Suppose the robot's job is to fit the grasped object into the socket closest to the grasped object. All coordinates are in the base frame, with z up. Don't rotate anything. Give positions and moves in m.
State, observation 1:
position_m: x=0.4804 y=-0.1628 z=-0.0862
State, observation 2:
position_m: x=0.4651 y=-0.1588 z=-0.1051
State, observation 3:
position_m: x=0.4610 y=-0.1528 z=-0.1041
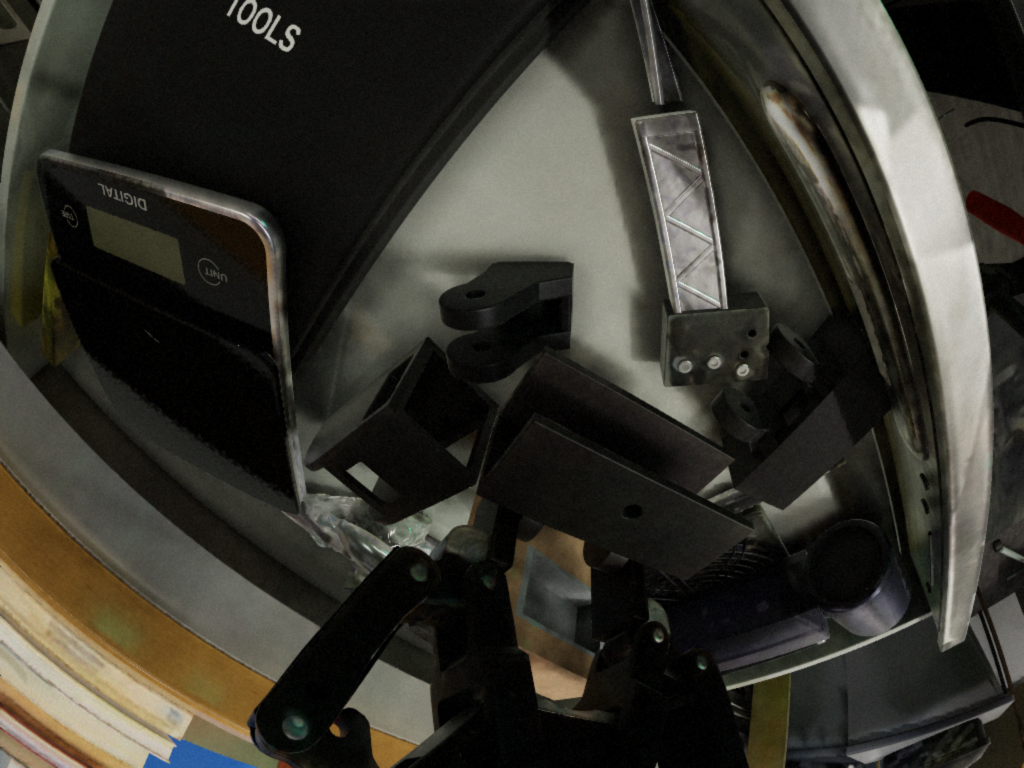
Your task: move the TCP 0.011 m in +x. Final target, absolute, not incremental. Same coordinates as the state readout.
x=0.4720 y=-0.1528 z=-0.1041
